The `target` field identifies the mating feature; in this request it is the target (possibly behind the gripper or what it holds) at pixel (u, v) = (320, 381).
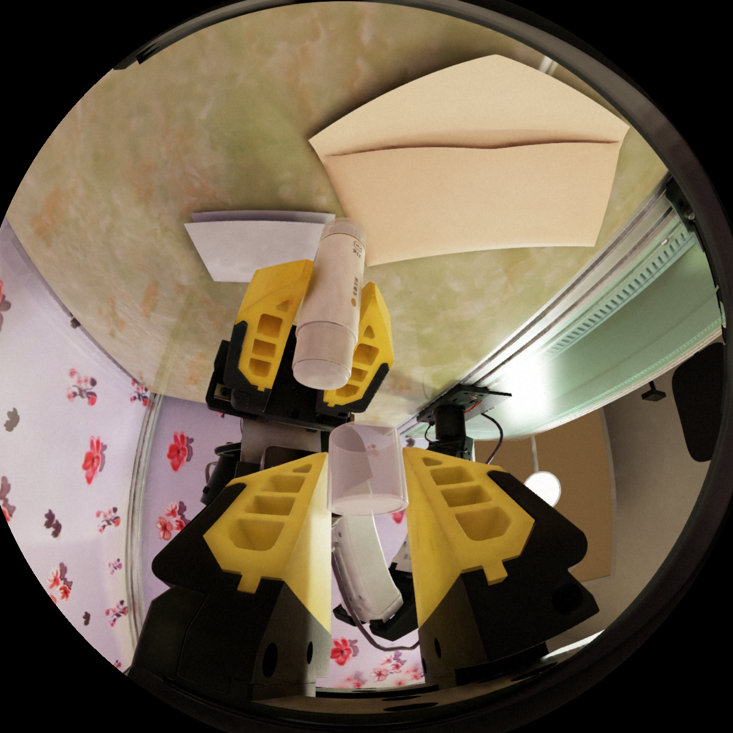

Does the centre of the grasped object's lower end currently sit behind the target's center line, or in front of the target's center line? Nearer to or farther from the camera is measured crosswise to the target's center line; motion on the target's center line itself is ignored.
behind
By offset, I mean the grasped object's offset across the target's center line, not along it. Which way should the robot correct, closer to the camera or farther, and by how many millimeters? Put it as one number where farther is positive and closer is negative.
-4.3 mm
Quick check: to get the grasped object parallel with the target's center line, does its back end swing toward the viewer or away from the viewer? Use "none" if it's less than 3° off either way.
away
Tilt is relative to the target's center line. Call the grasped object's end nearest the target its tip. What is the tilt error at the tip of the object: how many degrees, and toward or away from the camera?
17° away from the camera
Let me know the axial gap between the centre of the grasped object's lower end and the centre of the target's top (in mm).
19.0 mm
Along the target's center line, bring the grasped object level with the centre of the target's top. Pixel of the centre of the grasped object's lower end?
(366, 389)
